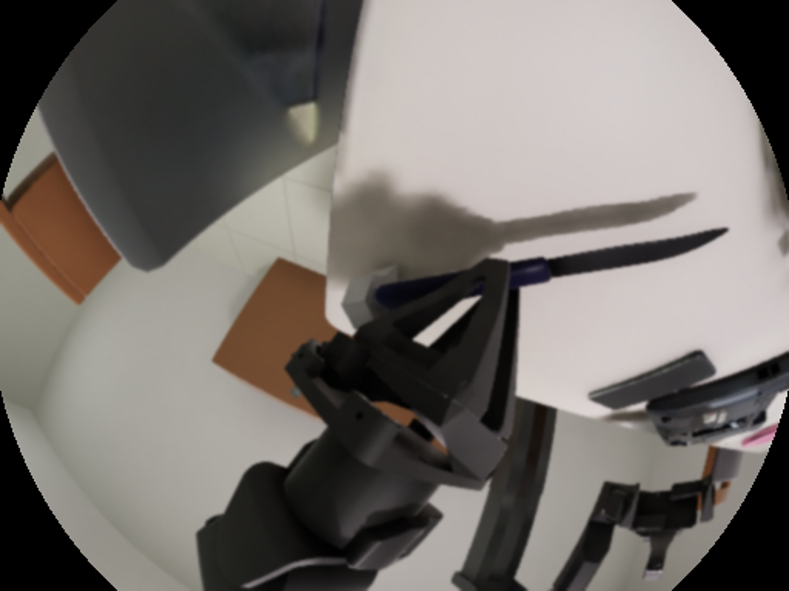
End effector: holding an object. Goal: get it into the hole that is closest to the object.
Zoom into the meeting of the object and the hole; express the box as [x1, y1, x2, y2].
[330, 220, 490, 380]
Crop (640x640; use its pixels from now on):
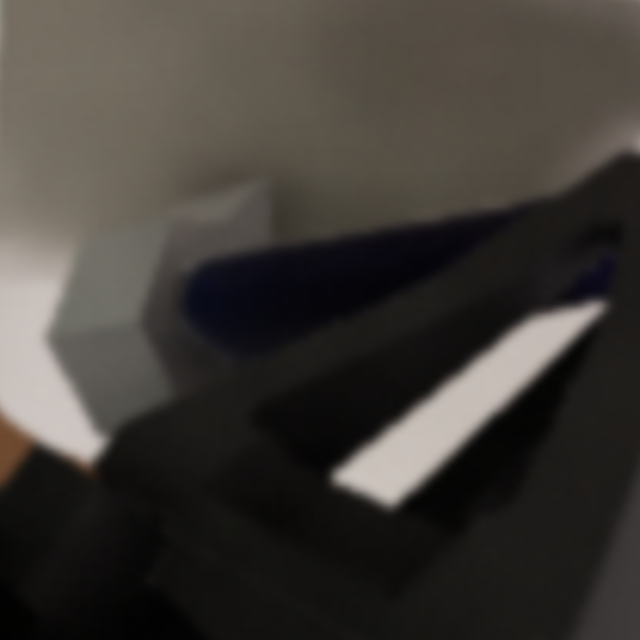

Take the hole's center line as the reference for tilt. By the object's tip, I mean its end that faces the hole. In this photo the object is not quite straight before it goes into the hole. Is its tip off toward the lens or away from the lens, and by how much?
Toward the lens, 4°

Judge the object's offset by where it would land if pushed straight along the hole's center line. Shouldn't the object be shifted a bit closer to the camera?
No
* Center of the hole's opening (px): [225, 321]
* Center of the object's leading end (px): [201, 322]
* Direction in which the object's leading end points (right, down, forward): [-0.78, 0.15, 0.60]
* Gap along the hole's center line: 1.2 mm
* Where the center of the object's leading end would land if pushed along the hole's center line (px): [197, 323]
